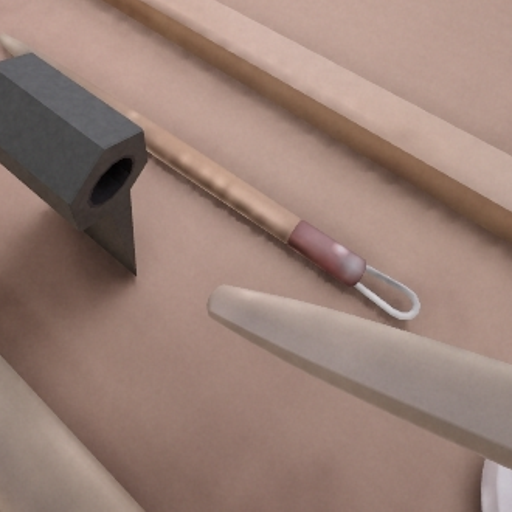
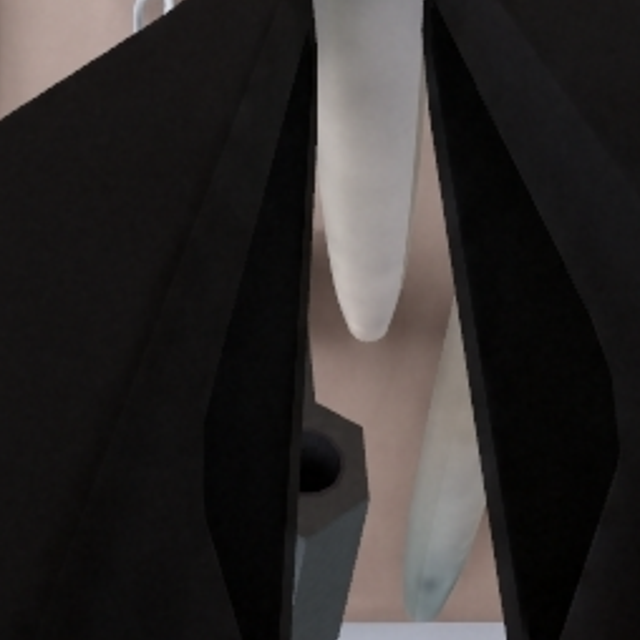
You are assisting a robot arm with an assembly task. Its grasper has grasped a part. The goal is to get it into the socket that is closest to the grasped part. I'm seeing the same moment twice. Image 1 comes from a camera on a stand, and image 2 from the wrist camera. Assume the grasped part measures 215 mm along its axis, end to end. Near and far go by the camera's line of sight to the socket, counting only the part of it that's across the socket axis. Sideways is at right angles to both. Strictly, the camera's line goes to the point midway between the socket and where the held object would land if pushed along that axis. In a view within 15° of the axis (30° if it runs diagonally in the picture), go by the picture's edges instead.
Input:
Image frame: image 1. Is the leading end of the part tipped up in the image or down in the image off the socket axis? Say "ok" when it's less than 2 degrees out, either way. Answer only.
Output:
down
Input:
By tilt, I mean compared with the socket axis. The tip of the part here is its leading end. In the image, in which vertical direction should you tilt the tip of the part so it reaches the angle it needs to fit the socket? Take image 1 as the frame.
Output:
Up
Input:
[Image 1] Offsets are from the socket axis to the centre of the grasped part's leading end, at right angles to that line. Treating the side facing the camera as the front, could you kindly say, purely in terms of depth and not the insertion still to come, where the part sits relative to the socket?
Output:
In front of it
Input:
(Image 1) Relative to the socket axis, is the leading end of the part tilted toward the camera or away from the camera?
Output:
away
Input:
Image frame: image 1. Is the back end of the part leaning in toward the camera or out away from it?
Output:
toward
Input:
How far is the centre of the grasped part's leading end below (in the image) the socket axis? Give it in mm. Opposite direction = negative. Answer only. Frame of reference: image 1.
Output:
+7
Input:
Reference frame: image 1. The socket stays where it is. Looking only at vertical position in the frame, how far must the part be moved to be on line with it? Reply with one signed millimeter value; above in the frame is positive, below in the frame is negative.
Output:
+7 mm
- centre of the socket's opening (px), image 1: [112, 181]
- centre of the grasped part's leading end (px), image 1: [212, 299]
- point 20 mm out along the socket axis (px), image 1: [176, 230]
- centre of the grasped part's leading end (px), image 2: [368, 327]
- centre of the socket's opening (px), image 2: [304, 461]
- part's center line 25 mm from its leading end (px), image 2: [367, 265]
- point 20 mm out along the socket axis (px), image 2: [319, 385]
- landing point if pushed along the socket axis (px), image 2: [340, 464]
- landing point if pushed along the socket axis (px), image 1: [91, 200]
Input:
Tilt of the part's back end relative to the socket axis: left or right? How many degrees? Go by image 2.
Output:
6 degrees left
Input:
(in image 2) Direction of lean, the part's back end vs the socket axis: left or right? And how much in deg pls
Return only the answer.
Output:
6 degrees left
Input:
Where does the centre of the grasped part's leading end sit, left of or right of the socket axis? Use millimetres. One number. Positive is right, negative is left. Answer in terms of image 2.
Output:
+7
